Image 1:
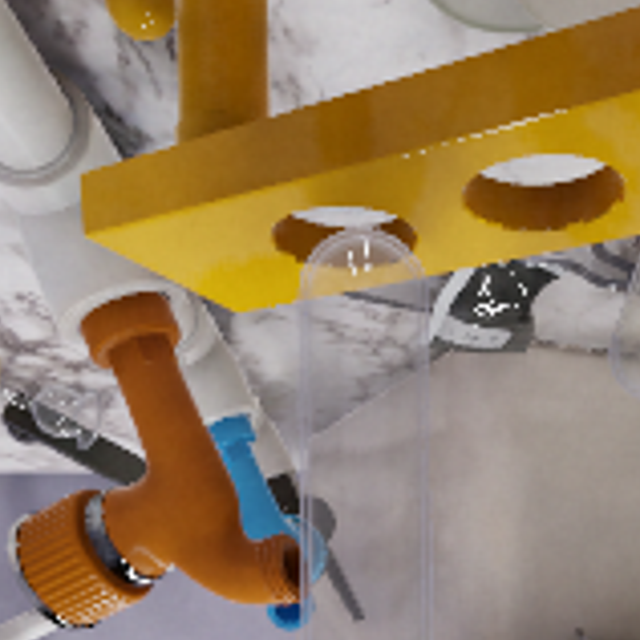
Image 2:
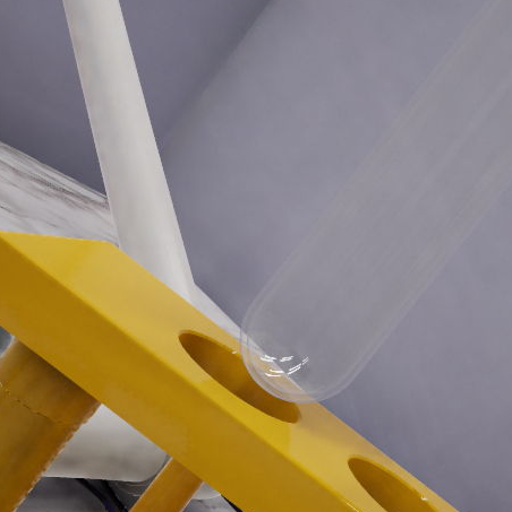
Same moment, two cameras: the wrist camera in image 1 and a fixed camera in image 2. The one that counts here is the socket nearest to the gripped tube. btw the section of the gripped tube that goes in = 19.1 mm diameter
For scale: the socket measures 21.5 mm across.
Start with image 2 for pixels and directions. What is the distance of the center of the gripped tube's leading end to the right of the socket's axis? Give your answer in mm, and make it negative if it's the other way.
4.1
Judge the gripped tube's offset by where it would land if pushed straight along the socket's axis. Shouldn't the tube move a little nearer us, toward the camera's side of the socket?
Yes
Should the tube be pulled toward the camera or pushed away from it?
pulled
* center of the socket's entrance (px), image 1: (345, 240)
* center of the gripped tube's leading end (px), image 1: (363, 233)
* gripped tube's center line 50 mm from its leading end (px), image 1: (366, 567)
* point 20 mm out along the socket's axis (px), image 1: (346, 371)
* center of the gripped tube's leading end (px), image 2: (265, 388)
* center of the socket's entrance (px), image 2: (241, 376)
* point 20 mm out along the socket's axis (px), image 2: (321, 273)
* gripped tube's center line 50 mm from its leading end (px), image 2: (467, 131)
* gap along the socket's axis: 0.4 mm
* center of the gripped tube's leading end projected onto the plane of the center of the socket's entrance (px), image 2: (264, 390)
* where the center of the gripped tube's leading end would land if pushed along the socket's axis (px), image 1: (362, 231)
